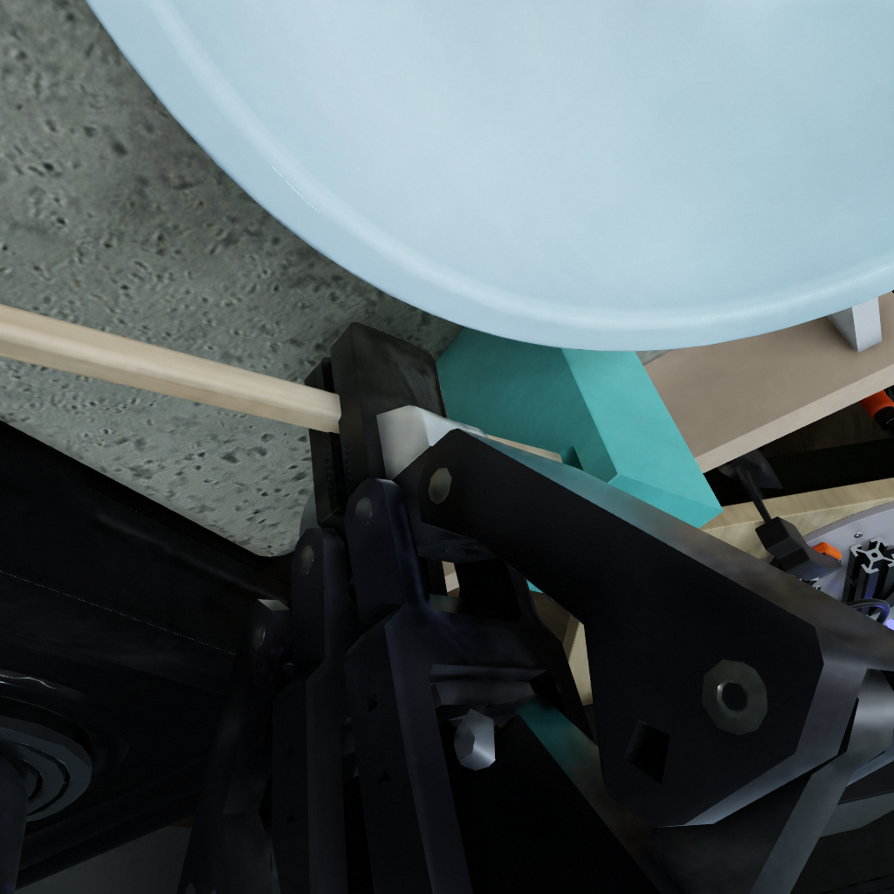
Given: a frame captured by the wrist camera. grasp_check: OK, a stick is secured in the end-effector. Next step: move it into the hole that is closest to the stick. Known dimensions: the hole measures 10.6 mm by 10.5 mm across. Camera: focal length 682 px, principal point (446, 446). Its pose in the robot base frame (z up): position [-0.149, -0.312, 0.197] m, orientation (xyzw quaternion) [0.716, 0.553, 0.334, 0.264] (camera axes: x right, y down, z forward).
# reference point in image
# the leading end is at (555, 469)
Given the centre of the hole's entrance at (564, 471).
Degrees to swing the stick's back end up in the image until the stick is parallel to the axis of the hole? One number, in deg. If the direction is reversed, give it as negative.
3

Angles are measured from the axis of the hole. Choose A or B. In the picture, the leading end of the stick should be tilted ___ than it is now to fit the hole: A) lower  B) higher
A

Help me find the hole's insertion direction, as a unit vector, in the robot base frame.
[0.70, 0.71, 0.00]

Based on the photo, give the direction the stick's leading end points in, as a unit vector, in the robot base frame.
[0.72, 0.69, -0.11]

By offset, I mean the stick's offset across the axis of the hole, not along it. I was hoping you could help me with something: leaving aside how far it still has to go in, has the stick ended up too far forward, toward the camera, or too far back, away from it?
back

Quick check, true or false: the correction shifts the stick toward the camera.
True

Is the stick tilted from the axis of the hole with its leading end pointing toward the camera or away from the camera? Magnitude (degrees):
away, 6 degrees

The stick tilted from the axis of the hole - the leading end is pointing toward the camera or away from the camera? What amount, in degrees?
away, 6 degrees

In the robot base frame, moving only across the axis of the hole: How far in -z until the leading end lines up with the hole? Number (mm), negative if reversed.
-1.7
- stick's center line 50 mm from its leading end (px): (389, 427)
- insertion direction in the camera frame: [0.80, 0.26, 0.54]
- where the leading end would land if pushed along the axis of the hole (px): (557, 470)
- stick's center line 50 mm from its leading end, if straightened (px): (381, 411)
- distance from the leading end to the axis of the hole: 2.4 mm
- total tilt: 6 degrees
